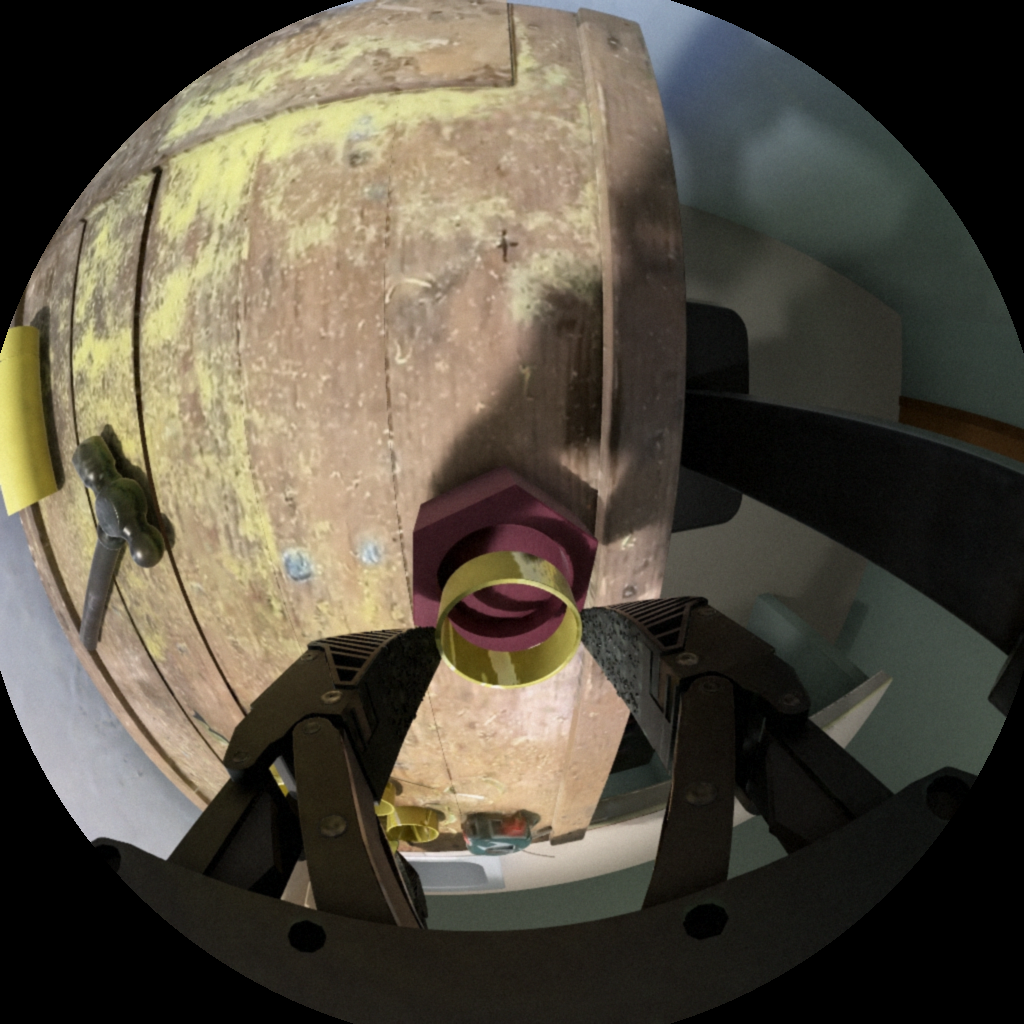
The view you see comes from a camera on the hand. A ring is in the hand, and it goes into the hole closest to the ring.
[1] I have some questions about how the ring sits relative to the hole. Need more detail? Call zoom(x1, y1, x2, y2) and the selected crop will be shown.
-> zoom(410, 460, 640, 690)
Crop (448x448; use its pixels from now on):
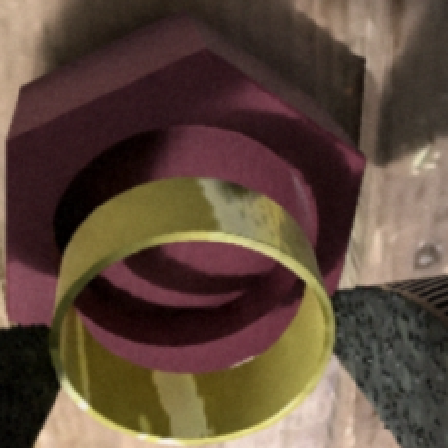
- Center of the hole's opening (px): (183, 245)
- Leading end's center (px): (189, 286)
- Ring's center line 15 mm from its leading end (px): (193, 333)
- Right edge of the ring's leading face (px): (315, 261)
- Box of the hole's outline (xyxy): [50, 125, 311, 346]
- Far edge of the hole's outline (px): (206, 344)
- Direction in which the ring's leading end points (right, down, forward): [-0.06, -0.37, 0.93]
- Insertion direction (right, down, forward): [-0.14, -0.34, 0.93]
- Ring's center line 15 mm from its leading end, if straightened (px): (199, 331)
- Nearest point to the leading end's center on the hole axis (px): (190, 276)
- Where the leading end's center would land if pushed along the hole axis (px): (181, 254)
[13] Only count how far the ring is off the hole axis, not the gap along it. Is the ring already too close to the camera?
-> No
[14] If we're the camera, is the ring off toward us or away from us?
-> away from us
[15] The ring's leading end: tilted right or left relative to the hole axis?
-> Right
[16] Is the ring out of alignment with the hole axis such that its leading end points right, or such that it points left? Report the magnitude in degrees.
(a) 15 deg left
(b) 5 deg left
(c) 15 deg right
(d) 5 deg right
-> d
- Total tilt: 5 deg
